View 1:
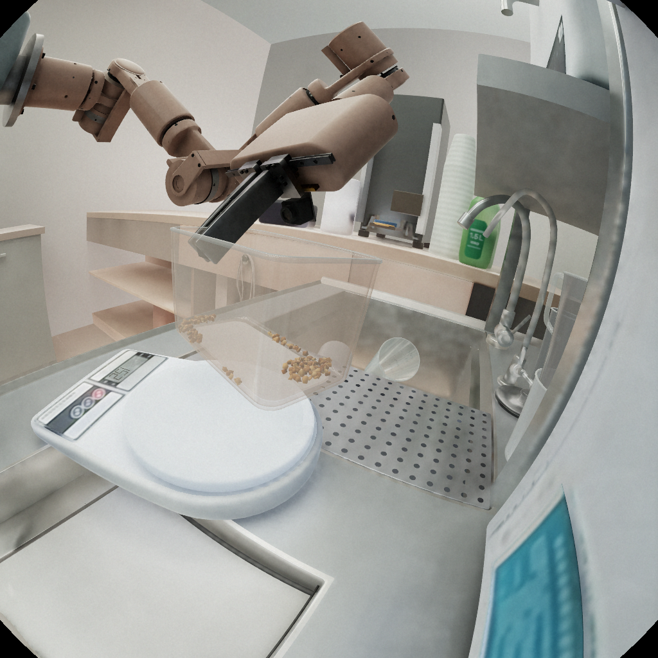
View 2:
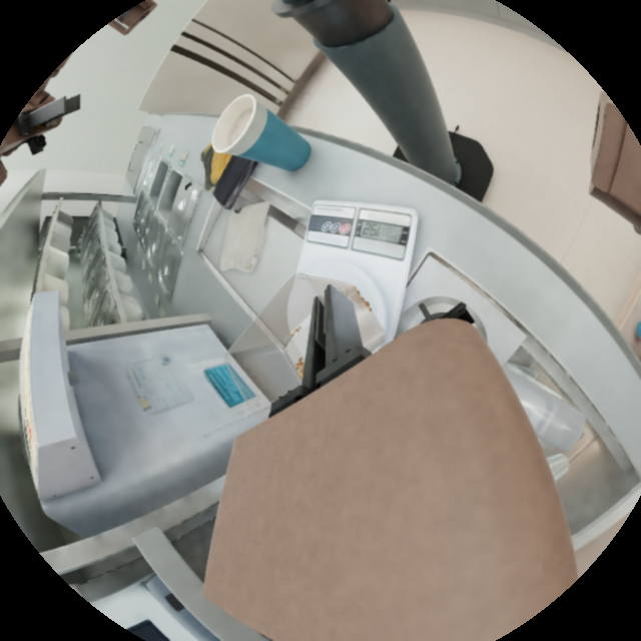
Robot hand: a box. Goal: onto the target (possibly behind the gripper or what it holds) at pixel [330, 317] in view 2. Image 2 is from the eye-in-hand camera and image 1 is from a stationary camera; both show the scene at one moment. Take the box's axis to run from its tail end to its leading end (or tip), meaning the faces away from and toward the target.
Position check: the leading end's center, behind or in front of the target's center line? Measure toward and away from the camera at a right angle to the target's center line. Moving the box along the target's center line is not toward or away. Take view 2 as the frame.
In front

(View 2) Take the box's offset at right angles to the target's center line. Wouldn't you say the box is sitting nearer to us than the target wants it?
Yes

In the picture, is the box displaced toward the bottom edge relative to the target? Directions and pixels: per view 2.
Yes

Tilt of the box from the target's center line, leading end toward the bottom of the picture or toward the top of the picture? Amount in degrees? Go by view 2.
Up, 0.8°

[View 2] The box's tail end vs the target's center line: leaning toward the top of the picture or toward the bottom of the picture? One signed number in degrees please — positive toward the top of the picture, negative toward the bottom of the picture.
-0.8
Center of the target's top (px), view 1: (217,405)
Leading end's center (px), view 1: (250,352)
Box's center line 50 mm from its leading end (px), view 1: (255,283)
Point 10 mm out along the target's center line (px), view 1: (216,394)
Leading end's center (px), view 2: (326,341)
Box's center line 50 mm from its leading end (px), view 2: (297,352)
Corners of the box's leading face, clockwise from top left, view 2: (277,344), (350,278), (391,336), (306,392)
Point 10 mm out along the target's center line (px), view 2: (325,318)
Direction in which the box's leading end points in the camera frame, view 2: [0.55, -0.12, 0.83]
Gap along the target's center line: 36.0 mm
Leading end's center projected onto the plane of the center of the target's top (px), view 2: (342,336)
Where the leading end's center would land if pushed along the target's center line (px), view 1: (248,394)
